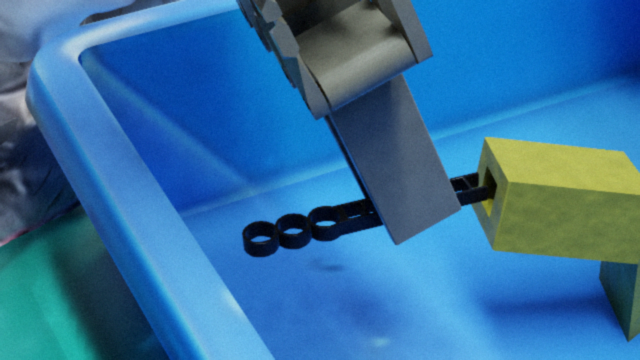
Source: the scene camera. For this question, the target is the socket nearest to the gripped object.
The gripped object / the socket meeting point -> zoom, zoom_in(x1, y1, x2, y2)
zoom_in(430, 130, 540, 240)
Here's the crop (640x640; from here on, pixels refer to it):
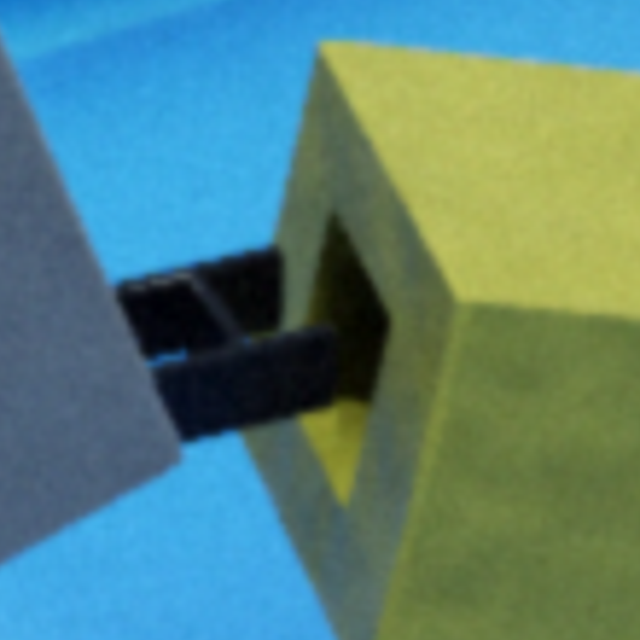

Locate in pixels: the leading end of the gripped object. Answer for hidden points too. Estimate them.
x=305, y=325

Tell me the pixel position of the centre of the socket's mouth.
x=338, y=357

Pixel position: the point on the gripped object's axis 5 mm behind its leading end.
x=207, y=348

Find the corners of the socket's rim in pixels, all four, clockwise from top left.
x=331, y=204, x=392, y=319, x=345, y=512, x=287, y=393

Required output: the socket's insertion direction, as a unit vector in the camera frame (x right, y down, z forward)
[0.98, 0.10, 0.17]

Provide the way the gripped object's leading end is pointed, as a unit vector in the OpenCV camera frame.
[0.95, -0.22, 0.20]

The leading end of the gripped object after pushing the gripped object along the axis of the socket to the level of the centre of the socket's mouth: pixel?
x=357, y=330

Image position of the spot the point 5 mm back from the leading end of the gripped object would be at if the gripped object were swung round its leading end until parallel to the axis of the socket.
x=204, y=315

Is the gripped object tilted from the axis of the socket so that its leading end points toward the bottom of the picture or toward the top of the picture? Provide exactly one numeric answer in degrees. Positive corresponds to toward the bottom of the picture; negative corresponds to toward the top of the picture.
-18

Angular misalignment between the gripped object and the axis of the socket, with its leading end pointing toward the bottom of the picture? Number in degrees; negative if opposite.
-18

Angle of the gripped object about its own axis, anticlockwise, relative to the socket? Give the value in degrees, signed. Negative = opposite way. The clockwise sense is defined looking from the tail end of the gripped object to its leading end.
-11
